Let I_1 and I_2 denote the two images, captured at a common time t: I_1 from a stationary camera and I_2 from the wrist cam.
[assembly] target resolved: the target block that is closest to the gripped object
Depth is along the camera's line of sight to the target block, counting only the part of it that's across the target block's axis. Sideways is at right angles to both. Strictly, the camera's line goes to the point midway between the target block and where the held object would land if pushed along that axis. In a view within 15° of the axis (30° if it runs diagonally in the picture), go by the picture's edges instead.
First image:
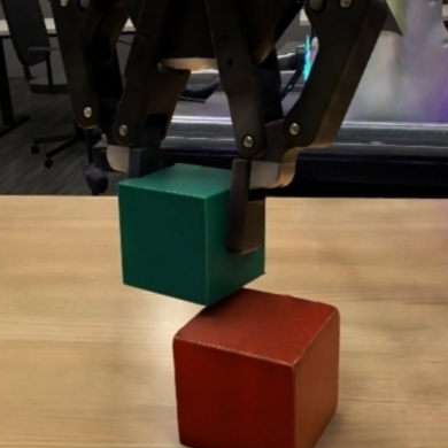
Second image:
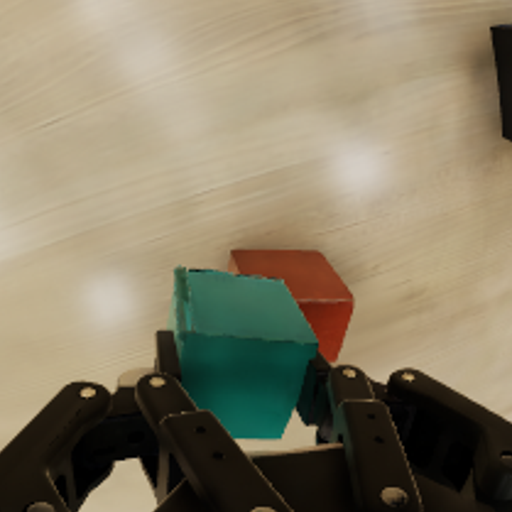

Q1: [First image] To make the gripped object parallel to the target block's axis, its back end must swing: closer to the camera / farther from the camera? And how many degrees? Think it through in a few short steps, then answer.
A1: Leading end at [195, 279]
30 mm back along its center line: [194, 212]
If it were straight, that would be at [192, 214]
The difference has a component of 1.6 px farther from the camera
At about 0.82 px/mm, that's 1.6 / 0.82 = 2.0 mm
Its back end leans asin(2.0 / 30) = 4° that way, so its leading end points closer to the camera
Answer: 4° closer

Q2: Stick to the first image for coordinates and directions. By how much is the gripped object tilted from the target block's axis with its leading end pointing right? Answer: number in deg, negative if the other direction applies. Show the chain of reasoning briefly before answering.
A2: Leading end at [195, 279]
30 mm back along its center line: [194, 212]
If it were straight, that would be at [192, 214]
The difference has a component of 2.3 px right
At about 2.39 px/mm, that's 2.3 / 2.39 = 1.0 mm
Its back end leans asin(1.0 / 30) = 2° that way, so its leading end points left
Answer: -2

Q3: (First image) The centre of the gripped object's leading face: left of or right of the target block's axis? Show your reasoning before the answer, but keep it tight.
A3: Leading end at [195, 279], target block at [258, 319]
Gap along the axis ≈ 3.1 mm
Pushed straight on, it lands at [195, 286]
Its miss has a component of 61.4 px left
Scale that way ≈ 2.42 px/mm
Offset = 61.4 / 2.42 = 25.4 mm
Answer: Left

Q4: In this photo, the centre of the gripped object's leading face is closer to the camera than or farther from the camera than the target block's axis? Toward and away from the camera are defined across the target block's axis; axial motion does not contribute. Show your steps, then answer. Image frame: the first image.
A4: The first image: leading end at [195, 279], target block at [258, 319]
The second image: leading end at [219, 320], target block at [294, 346]
Let g be the gap along the axis, d the offset away from the first image's camera, and s the offset to the right in the first image
s ≈ -25.4 mm
In the first image it looks 17.5 mm out along the axis: 0.88 g + 0.47 d + 0.02 s = 17.5
In the second image it looks -22.5 mm out along the axis: 0.68 g - 0.73 d + 0.03 s = -22.5
Solving: g = 3.0 mm, d = 32.6 mm
Answer: Farther

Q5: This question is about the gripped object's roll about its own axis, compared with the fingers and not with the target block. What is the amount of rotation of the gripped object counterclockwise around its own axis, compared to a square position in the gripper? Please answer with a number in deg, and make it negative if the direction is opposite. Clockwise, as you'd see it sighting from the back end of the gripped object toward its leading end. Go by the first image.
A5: -6

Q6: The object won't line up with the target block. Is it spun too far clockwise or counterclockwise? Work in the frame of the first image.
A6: It's spun 6° too far clockwise.

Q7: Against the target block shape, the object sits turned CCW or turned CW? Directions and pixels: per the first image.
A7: CW
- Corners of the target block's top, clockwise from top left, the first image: [170, 335], [229, 283], [341, 304], [294, 365]
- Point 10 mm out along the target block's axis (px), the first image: [258, 296]
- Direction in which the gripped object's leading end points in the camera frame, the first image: [0.01, 0.95, 0.31]
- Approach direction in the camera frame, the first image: [0.04, 0.93, 0.37]
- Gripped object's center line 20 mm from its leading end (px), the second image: [227, 348]
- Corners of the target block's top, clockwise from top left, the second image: [249, 300], [357, 299], [330, 383], [234, 388]
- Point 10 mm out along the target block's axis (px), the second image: [301, 360]
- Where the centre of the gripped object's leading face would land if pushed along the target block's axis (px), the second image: [218, 316]

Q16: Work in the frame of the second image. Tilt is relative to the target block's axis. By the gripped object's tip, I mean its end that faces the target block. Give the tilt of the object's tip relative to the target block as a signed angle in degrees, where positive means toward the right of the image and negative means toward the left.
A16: -2°

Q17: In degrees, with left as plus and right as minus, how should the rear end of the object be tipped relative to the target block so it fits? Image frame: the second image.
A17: +2°
